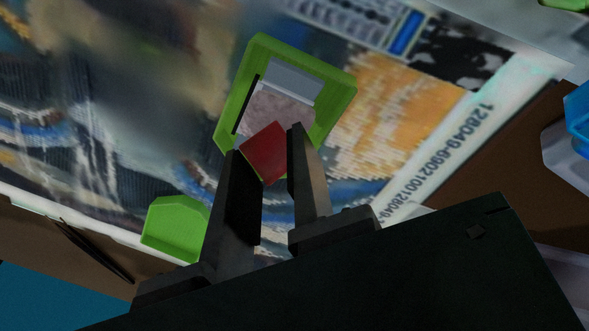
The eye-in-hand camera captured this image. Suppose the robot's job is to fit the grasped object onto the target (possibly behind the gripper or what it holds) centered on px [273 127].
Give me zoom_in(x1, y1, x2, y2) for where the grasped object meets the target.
zoom_in(190, 40, 350, 200)
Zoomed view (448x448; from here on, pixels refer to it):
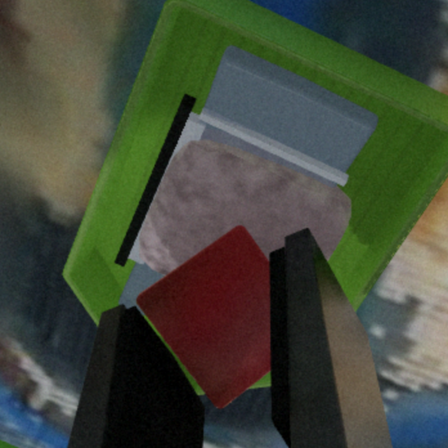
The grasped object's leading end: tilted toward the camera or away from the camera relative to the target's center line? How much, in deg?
Away, 29°
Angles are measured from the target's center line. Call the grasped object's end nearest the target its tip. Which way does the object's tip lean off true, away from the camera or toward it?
Away
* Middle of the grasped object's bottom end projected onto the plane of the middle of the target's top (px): [250, 263]
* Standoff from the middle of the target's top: 12.2 mm
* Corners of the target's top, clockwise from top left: [184, 148], [346, 223], [277, 330], [132, 266]
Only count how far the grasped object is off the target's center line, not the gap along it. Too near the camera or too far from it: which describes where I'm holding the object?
Too far from it.
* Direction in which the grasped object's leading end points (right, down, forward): [0.10, -0.40, 0.91]
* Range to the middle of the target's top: 21.1 cm
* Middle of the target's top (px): [234, 246]
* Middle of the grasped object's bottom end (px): [230, 317]
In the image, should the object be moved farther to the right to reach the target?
No
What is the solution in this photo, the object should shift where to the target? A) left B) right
A
